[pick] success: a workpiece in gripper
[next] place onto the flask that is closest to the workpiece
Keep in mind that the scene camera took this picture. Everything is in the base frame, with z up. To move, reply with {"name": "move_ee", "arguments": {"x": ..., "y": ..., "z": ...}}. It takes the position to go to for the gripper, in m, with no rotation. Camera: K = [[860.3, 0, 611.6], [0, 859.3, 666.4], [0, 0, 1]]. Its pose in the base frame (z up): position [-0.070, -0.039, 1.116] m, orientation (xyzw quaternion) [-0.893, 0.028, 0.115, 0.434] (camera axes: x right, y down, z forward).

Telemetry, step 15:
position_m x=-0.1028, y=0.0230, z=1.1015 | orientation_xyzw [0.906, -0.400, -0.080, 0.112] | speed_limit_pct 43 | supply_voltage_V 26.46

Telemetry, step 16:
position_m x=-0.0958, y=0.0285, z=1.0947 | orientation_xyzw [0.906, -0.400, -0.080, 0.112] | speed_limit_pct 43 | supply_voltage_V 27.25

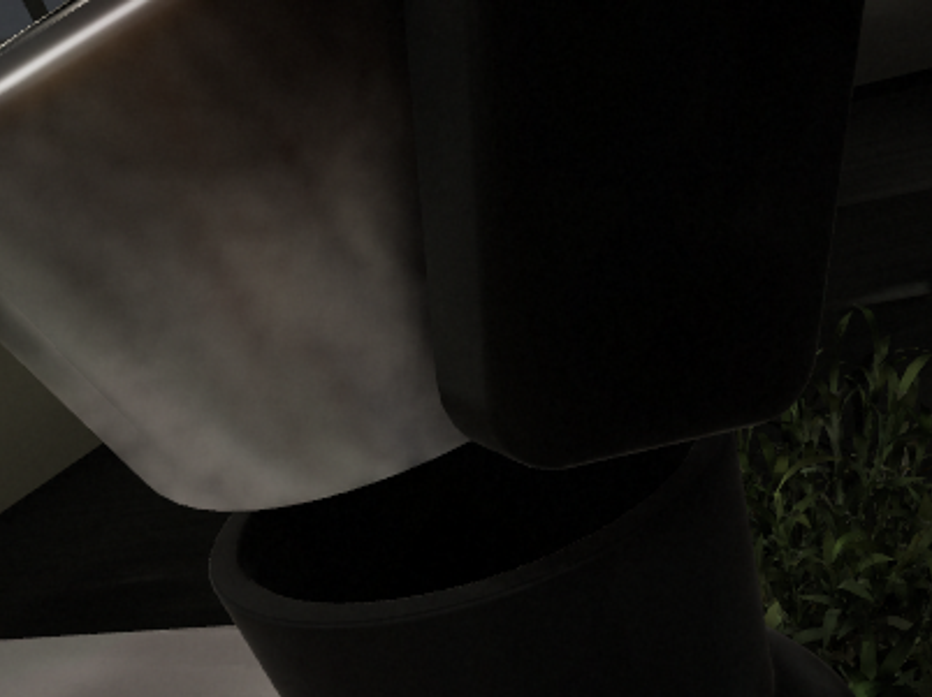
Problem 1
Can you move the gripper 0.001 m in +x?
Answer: {"name": "move_ee", "arguments": {"x": -0.0948, "y": 0.0285, "z": 1.0947}}

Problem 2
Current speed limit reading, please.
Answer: 43%

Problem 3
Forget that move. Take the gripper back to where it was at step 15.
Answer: {"name": "move_ee", "arguments": {"x": -0.1028, "y": 0.0230, "z": 1.1015}}

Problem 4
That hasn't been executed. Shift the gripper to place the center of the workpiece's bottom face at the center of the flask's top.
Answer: {"name": "move_ee", "arguments": {"x": -0.0996, "y": 0.0282, "z": 1.0780}}
